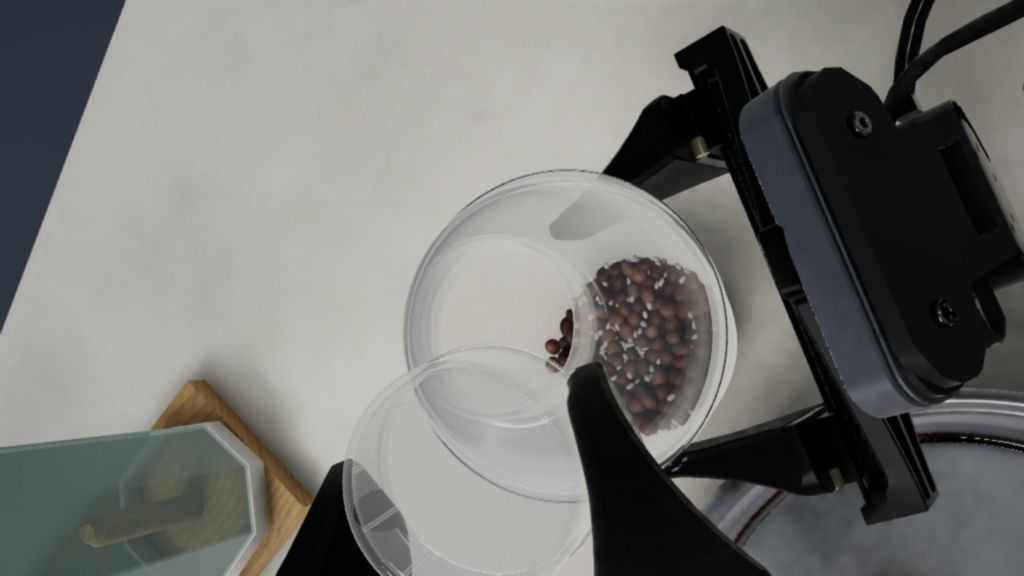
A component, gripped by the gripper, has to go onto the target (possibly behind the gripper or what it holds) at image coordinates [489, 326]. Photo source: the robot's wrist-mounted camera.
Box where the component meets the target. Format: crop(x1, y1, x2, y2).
crop(240, 26, 790, 576)
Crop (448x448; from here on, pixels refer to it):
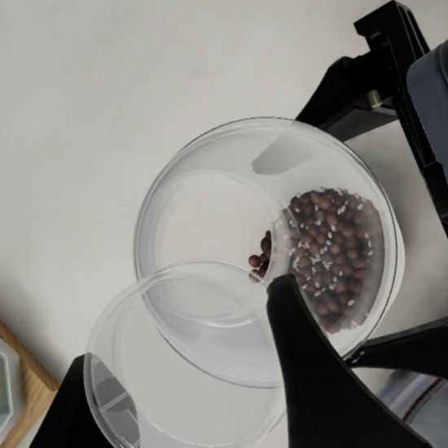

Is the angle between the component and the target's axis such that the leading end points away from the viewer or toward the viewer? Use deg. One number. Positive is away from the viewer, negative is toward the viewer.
5

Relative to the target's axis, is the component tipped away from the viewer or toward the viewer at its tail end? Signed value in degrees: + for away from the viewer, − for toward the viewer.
-5

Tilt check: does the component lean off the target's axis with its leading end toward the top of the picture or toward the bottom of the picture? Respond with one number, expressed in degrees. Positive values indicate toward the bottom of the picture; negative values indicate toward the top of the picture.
-4

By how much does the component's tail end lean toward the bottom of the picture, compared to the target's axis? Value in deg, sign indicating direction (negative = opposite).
4

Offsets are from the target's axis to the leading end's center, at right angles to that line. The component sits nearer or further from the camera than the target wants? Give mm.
Nearer, 3.4 mm.

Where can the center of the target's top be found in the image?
(202, 244)

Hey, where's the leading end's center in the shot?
(205, 355)

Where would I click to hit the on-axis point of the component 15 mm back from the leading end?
(189, 367)

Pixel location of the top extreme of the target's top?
(195, 169)

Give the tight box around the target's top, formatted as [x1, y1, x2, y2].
[134, 170, 275, 320]

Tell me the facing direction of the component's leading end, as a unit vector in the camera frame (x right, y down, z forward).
[0.22, 0.01, 0.98]

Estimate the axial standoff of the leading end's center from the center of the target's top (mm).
15.7

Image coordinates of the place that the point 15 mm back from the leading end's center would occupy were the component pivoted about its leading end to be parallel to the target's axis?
(183, 362)

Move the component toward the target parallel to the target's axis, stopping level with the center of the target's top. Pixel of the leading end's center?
(225, 348)
